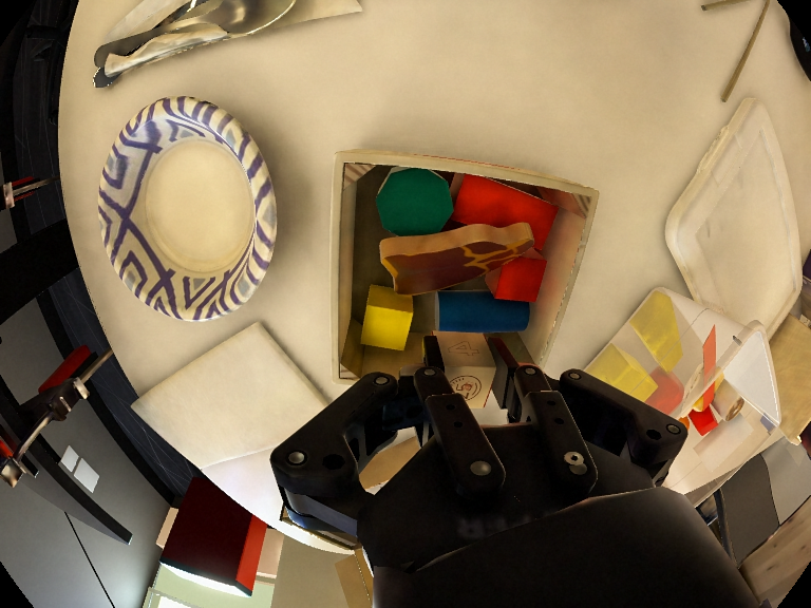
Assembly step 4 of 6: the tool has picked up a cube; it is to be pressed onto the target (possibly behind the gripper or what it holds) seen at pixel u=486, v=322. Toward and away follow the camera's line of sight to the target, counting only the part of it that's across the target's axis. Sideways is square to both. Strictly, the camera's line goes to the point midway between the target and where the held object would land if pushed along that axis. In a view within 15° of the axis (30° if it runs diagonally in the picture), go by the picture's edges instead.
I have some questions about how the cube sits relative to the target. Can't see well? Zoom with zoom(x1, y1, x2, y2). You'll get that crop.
zoom(330, 230, 590, 490)
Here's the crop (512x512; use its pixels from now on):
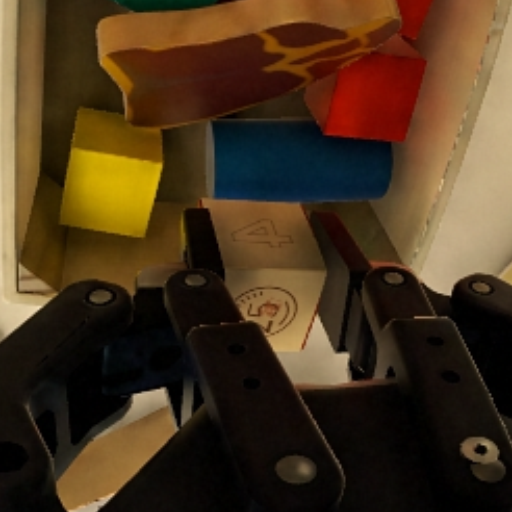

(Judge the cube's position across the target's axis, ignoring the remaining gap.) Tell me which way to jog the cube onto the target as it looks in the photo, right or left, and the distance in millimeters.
Right, 24.6 millimeters

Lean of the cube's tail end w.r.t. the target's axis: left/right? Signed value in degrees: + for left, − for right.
0

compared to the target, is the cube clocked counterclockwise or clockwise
clockwise

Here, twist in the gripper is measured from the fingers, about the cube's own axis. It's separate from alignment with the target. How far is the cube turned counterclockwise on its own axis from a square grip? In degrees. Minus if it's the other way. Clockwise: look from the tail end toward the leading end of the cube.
-5

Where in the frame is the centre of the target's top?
(306, 182)

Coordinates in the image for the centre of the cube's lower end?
(241, 241)

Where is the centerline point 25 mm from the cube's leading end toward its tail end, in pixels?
(256, 300)

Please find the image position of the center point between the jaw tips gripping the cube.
(255, 241)

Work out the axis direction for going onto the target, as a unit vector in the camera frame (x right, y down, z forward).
[-0.02, -0.47, 0.88]

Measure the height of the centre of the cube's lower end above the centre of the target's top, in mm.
29.6 mm

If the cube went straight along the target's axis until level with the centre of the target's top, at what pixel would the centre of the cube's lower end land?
(228, 187)

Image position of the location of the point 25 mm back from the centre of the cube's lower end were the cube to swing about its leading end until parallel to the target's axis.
(255, 299)
